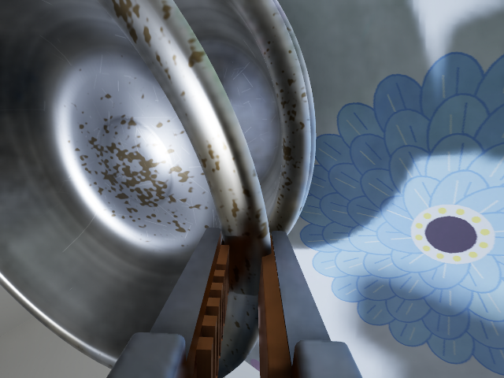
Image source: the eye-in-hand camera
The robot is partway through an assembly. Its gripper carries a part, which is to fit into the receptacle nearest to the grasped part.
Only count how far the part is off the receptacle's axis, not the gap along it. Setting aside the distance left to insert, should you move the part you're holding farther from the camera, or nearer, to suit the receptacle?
Farther
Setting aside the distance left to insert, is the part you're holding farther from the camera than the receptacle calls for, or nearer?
Nearer
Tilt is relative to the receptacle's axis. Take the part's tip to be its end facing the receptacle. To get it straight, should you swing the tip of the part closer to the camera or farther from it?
closer
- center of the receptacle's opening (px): (158, 136)
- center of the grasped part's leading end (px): (136, 163)
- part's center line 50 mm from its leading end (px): (35, 206)
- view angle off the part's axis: 51.0°
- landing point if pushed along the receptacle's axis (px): (166, 155)
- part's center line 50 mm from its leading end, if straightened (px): (20, 197)
